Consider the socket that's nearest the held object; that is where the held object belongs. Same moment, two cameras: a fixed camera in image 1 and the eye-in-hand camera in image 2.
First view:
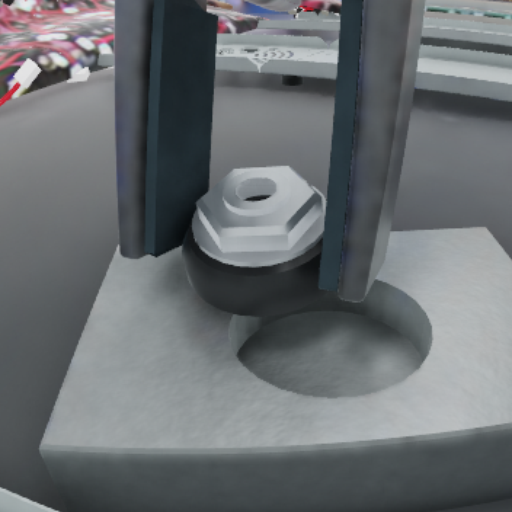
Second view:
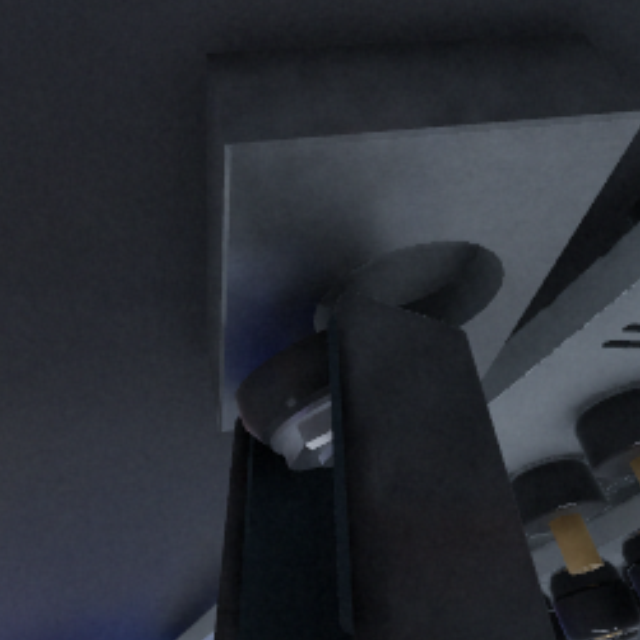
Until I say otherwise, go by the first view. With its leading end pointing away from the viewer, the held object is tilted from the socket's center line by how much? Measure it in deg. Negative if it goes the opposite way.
13

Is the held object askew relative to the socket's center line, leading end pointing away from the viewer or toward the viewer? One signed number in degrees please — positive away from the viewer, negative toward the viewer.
13

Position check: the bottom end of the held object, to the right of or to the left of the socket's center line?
Left

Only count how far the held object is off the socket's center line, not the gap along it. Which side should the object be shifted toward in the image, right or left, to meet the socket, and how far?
Right, 11.2 mm

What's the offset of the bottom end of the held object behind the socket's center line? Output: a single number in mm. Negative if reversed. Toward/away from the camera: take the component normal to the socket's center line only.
15.6

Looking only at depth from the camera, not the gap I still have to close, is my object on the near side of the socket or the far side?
It's on the far side.

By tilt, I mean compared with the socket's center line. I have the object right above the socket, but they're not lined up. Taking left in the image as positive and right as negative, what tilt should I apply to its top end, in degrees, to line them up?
-4°

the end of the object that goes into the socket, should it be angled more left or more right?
left
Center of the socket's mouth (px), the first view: (331, 325)
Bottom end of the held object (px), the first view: (265, 255)
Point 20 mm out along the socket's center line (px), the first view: (334, 214)
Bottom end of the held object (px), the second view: (314, 367)
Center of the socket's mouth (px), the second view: (409, 302)
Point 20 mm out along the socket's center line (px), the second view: (451, 413)
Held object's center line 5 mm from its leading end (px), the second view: (327, 393)
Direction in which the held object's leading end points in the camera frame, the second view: [-0.39, -0.74, 0.54]
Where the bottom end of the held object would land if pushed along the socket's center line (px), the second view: (309, 345)
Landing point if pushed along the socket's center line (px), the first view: (266, 275)
